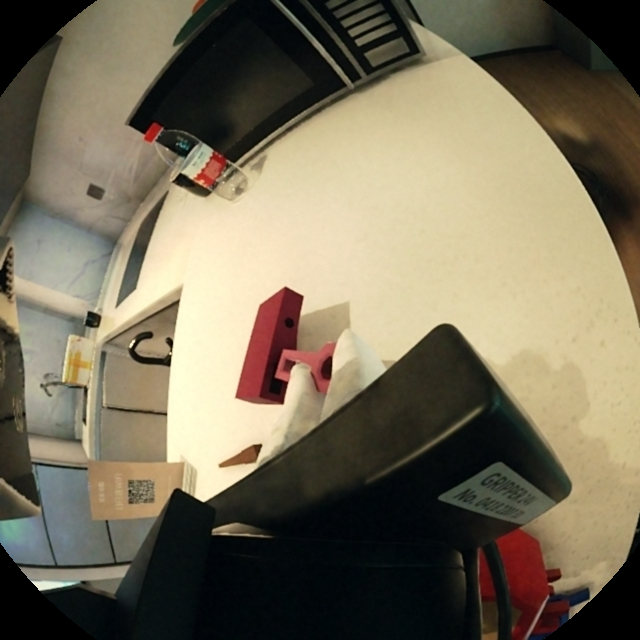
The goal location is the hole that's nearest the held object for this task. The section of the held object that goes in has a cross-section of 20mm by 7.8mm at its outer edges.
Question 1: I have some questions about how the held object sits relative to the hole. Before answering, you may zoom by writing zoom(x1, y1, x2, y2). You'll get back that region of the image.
zoom(250, 300, 360, 410)
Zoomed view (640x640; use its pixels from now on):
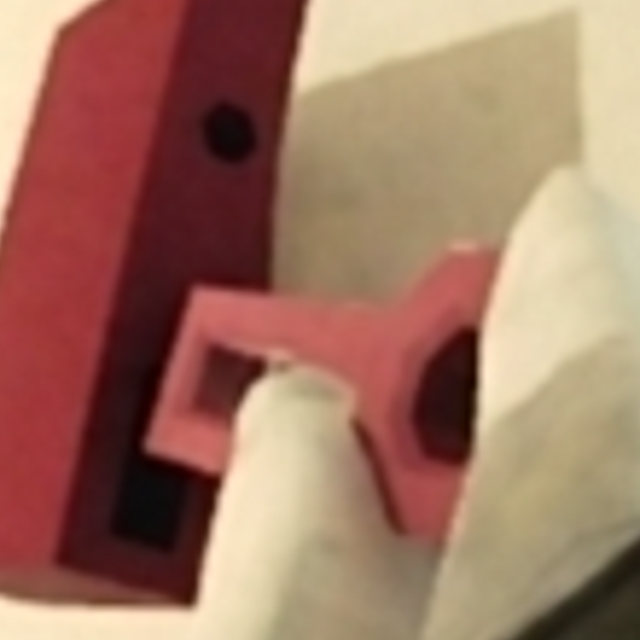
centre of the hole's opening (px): (159, 458)
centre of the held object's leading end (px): (195, 377)
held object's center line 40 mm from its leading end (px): (403, 418)
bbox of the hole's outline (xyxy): [108, 363, 208, 554]
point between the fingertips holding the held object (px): (494, 323)
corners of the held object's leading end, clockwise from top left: (193, 286), (246, 307), (197, 466), (143, 449)
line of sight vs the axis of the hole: 30 degrees
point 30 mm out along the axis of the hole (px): (301, 431)
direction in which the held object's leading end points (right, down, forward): [-0.61, 0.04, 0.79]
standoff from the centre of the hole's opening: 0.0037 m
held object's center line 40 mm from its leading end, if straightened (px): (403, 320)
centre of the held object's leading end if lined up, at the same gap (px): (174, 455)
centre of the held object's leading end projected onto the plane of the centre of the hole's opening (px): (179, 381)

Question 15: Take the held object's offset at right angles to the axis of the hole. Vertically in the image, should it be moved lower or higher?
Lower

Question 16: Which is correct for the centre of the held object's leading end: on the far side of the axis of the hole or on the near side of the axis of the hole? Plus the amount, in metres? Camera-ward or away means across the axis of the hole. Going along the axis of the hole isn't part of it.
far side, 0.0052 m

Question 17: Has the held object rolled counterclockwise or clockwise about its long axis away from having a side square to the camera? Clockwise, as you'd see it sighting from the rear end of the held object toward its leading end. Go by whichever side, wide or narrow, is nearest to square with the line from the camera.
clockwise

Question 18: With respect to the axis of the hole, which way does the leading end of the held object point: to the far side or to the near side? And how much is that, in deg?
far side, 3 degrees

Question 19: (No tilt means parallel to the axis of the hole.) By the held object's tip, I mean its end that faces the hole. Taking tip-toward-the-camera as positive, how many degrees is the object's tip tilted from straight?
-3 degrees

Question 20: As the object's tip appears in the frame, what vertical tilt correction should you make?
Tip tilted down

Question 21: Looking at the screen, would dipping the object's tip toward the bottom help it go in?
Yes
